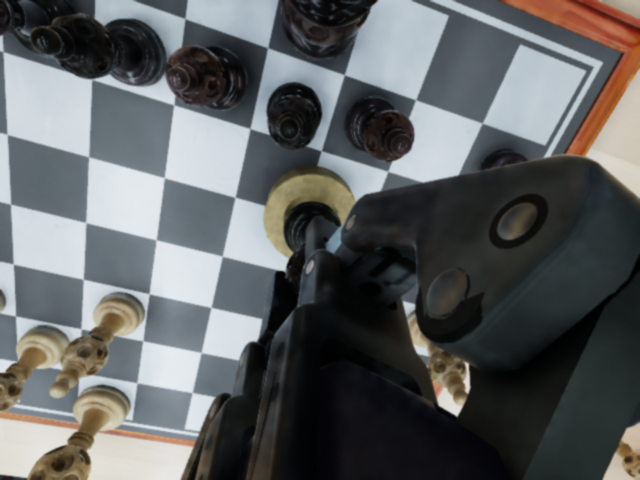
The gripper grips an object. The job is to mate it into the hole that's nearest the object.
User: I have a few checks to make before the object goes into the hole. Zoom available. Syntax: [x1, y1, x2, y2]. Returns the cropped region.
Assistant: [260, 150, 360, 250]
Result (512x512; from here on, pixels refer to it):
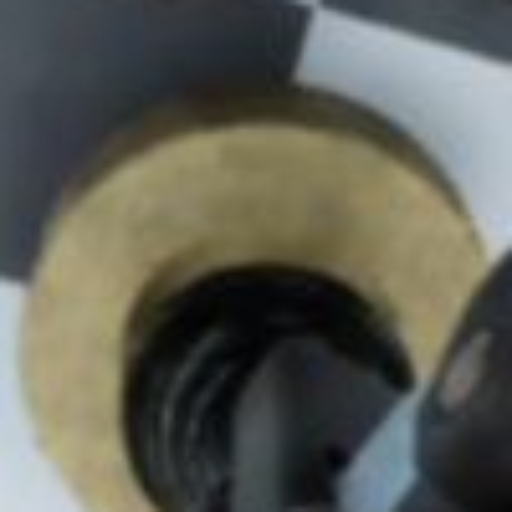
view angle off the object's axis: 23°
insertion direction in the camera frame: [-0.05, -0.41, 0.91]
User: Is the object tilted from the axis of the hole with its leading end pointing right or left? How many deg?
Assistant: 1° right
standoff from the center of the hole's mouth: 15.1 mm
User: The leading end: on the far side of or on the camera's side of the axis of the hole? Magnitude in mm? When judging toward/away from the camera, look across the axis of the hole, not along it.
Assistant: 2.5 mm to the camera's side
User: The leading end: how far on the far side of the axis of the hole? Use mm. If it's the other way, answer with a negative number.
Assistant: -2.5
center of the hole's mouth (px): (265, 366)
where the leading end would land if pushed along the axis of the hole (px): (266, 343)
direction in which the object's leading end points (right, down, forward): [-0.03, -0.42, 0.91]
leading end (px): (271, 398)
